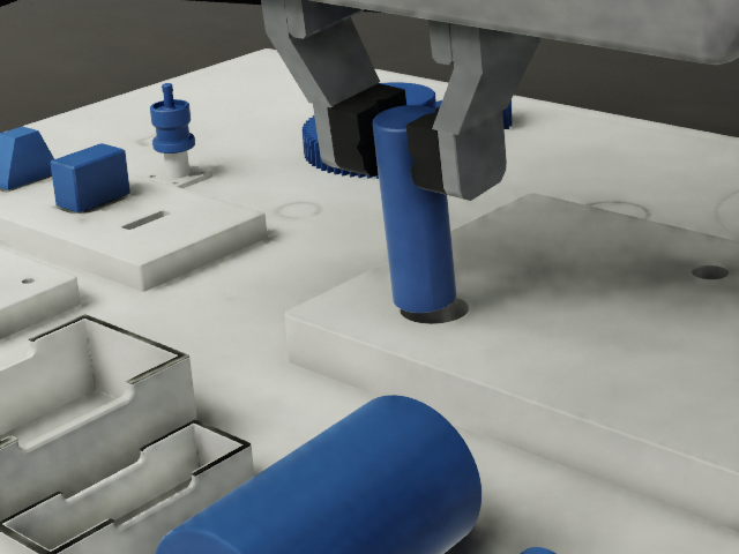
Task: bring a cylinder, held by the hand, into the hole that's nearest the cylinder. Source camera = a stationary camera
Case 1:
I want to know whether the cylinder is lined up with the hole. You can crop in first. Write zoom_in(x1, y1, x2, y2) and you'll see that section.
zoom_in(310, 100, 620, 410)
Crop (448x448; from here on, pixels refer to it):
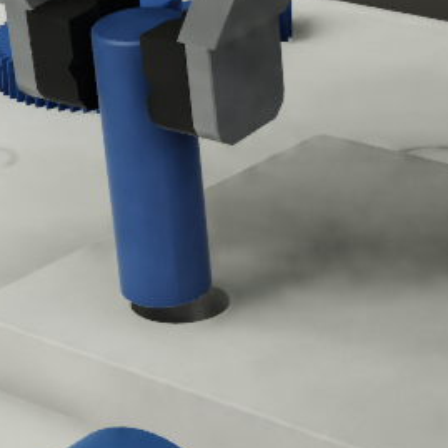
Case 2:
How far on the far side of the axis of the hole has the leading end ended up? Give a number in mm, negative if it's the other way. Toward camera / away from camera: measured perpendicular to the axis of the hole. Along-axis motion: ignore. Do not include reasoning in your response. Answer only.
-1.5
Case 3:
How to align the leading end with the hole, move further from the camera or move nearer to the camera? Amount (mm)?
further, 1.5 mm
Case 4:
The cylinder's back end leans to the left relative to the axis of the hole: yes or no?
yes
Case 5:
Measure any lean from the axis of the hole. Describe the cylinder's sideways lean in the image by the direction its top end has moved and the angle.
Left, 3°
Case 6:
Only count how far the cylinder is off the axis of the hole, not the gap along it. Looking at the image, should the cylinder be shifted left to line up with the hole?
No
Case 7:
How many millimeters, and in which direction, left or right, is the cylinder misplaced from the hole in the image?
2.3 mm, left
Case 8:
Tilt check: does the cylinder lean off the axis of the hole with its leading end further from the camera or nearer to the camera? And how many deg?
further, 4°
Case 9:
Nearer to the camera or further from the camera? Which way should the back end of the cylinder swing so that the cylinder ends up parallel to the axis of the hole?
further
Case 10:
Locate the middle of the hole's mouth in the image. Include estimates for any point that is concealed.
(180, 301)
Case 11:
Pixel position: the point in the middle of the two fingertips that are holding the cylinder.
(150, 114)
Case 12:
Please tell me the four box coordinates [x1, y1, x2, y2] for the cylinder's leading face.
[120, 264, 212, 309]
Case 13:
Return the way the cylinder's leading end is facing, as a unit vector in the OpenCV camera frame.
[0.11, 0.88, 0.46]
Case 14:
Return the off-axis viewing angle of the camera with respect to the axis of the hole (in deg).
65°
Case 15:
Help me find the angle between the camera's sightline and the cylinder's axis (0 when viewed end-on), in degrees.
62°
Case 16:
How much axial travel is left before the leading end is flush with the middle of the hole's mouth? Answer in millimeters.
3.6 mm
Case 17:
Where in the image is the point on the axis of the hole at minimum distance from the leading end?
(179, 282)
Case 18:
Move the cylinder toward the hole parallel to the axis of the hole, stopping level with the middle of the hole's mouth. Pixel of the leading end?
(167, 305)
